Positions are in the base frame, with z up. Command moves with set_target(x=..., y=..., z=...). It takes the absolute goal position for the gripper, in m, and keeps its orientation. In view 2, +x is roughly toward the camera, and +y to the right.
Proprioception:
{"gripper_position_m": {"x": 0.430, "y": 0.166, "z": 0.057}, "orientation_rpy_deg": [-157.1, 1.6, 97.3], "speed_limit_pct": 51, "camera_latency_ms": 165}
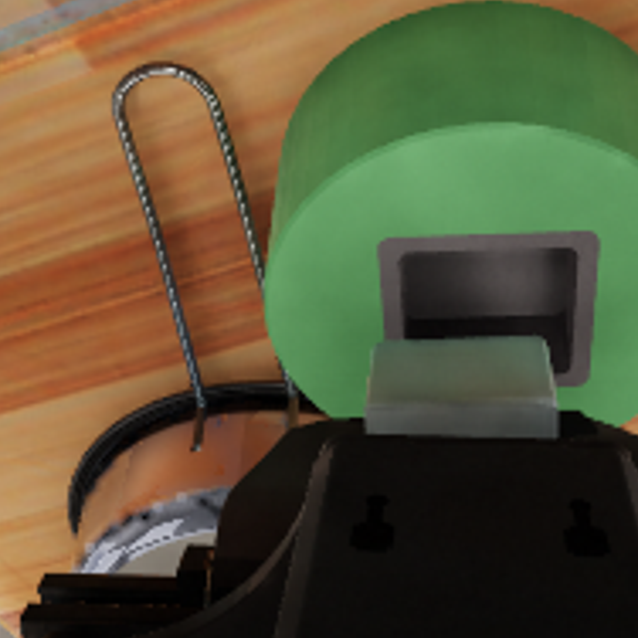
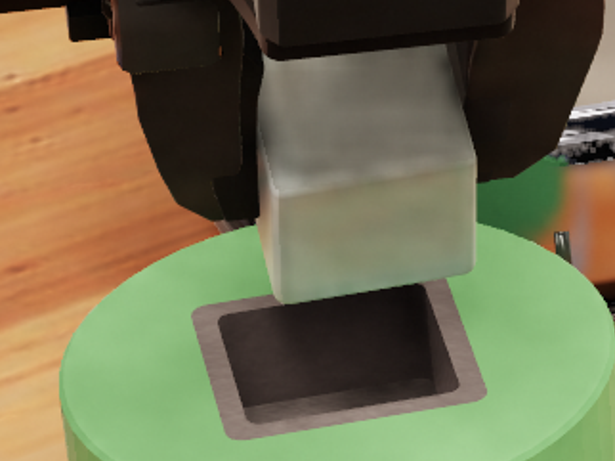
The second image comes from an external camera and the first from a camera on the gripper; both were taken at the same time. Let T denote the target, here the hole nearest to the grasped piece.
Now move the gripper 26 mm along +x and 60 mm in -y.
set_target(x=0.456, y=0.106, z=0.057)

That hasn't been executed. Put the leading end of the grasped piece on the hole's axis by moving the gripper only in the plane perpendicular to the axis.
set_target(x=0.434, y=0.162, z=0.057)

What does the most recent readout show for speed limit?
51%
